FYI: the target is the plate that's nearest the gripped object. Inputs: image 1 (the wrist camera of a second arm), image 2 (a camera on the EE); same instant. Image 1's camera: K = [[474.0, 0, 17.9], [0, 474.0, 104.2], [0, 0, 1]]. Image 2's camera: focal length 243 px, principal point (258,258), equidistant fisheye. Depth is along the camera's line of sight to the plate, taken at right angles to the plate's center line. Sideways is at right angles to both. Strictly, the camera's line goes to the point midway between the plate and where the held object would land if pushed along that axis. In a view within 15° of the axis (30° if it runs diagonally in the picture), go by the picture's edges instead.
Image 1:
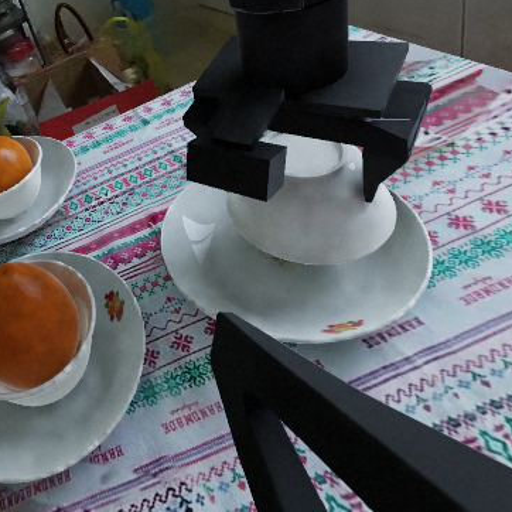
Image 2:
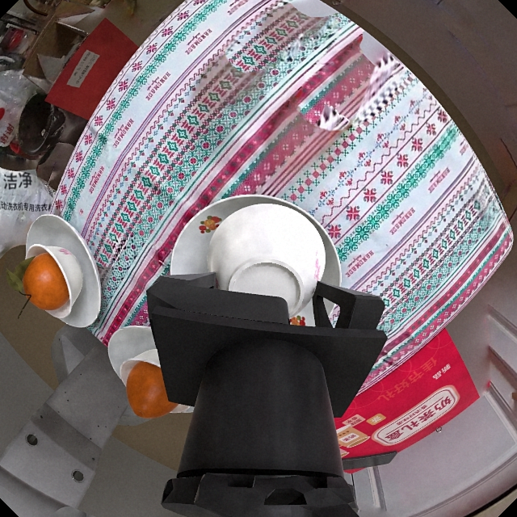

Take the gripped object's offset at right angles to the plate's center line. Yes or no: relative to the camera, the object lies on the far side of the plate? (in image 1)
Yes

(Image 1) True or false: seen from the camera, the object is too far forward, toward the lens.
False

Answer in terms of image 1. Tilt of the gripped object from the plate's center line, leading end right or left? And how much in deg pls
left, 2.4°

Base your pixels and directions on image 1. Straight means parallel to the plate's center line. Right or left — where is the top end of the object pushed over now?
It is pushed over to the right.

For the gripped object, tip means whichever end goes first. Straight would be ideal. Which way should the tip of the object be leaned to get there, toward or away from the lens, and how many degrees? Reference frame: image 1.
Toward the lens, 3.8°

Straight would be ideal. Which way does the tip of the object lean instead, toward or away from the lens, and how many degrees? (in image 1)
Away from the lens, 3.8°
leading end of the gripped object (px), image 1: (304,204)
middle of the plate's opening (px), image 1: (277,231)
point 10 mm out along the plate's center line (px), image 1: (276,222)
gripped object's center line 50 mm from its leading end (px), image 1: (301,156)
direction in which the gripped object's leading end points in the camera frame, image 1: [0.35, 0.79, 0.51]
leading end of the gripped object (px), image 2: (266,262)
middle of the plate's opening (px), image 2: (252,285)
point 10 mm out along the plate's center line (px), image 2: (251,290)
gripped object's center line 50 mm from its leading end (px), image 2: (266,289)
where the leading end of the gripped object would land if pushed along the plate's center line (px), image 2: (266,260)
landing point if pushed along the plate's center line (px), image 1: (305,209)
